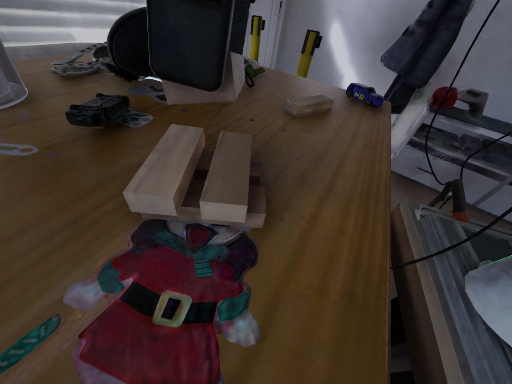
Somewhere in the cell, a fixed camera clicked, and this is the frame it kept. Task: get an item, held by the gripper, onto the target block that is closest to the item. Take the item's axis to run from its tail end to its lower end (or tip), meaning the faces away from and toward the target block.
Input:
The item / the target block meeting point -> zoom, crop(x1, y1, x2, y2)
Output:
crop(60, 20, 320, 280)
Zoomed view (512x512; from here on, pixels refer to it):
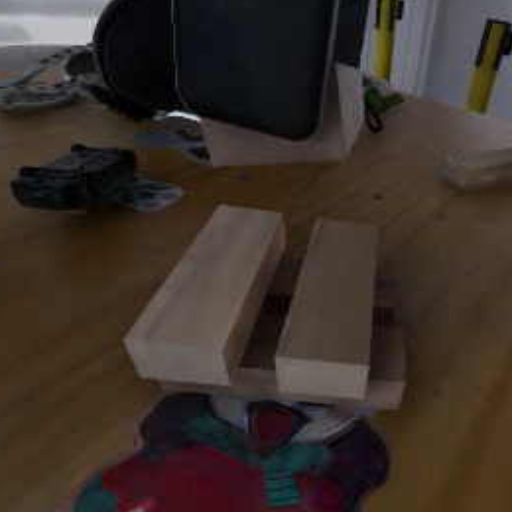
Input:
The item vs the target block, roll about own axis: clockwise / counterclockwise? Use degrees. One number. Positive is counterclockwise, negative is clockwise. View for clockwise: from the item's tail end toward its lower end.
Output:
0
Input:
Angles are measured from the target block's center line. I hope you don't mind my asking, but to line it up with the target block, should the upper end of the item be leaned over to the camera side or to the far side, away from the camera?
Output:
Camera side
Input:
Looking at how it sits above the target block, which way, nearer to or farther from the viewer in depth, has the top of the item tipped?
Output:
Away from the viewer
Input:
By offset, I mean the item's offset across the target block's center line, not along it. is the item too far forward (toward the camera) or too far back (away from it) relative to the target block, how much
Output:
too far back, 5 mm
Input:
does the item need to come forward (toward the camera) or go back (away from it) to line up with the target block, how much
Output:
forward, 5 mm
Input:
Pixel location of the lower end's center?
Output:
[311, 137]
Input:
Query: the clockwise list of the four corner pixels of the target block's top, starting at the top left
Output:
[315, 217], [379, 225], [370, 367], [272, 357]
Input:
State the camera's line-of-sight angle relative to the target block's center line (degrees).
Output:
54°
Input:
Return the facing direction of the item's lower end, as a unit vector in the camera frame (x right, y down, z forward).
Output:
[0.05, 0.83, 0.56]
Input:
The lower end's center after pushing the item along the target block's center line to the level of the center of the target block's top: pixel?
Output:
[312, 266]
